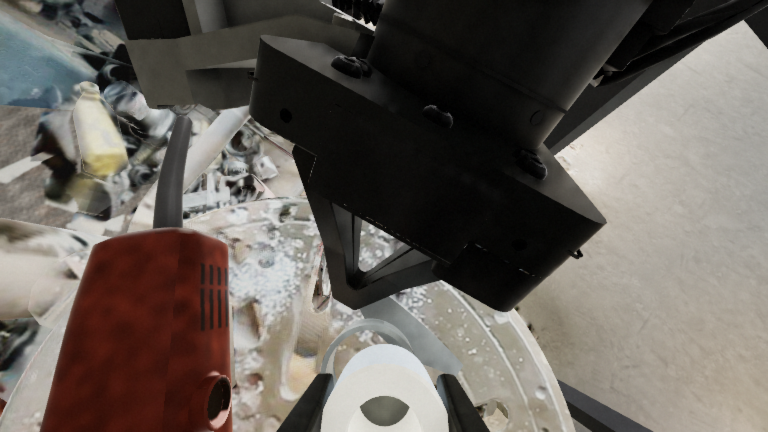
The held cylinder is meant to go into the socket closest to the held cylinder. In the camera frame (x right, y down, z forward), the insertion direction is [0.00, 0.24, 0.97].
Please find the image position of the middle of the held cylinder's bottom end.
(384, 394)

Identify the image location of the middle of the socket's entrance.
(369, 377)

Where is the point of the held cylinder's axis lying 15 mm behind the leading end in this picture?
(384, 411)

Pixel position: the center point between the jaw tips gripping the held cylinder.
(385, 386)

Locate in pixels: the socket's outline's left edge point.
(325, 374)

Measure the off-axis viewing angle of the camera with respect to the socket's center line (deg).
16

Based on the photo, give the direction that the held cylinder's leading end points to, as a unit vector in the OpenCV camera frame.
[0.00, 0.25, 0.97]

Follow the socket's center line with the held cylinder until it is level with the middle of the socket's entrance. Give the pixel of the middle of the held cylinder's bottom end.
(384, 385)

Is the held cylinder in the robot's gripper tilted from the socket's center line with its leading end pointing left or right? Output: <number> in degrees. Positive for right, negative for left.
0

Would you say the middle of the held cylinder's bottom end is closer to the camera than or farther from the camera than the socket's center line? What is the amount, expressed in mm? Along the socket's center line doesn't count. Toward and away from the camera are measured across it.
2.6 mm farther

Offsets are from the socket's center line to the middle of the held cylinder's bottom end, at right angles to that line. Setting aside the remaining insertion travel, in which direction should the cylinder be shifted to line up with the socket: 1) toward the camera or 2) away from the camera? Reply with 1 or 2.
1

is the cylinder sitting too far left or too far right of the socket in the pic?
too far right

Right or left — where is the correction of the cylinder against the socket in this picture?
Left

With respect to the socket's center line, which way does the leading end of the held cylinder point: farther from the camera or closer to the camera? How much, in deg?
1° farther
